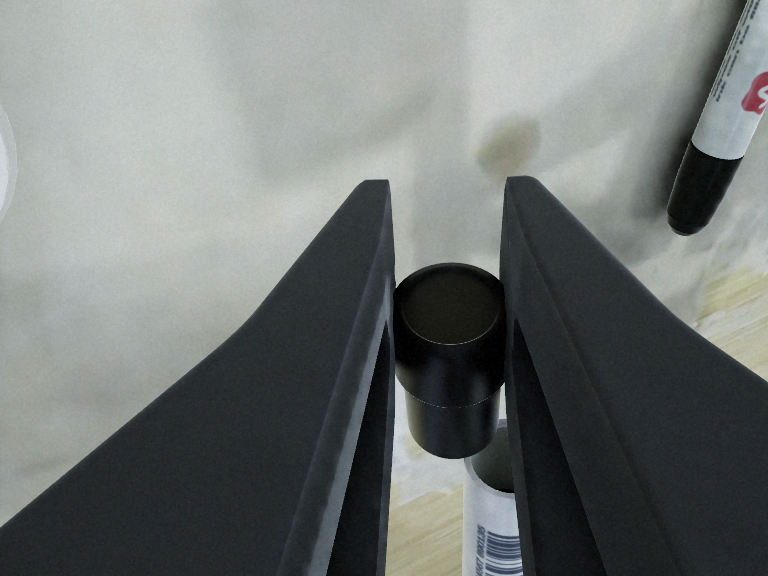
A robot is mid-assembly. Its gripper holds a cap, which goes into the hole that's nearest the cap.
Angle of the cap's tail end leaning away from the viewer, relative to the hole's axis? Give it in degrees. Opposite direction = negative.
-4.4

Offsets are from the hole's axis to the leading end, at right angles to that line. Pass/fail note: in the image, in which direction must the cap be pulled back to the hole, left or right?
Right

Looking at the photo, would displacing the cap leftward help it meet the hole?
No

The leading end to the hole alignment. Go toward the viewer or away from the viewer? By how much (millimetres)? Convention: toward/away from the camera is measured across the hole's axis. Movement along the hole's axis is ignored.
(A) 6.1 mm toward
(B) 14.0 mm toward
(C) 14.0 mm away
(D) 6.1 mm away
D

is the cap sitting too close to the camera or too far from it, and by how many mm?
too close to the camera, 6.1 mm

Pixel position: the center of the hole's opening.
(511, 456)

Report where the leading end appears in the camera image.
(452, 420)

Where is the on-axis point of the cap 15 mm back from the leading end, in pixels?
(451, 353)

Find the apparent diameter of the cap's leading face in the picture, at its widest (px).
91

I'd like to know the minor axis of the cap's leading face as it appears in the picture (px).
79

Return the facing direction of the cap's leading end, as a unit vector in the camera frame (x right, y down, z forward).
[0.08, 0.65, 0.76]

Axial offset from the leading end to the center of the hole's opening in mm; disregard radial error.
16.9 mm

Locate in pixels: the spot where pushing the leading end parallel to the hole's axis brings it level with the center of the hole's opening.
(453, 488)
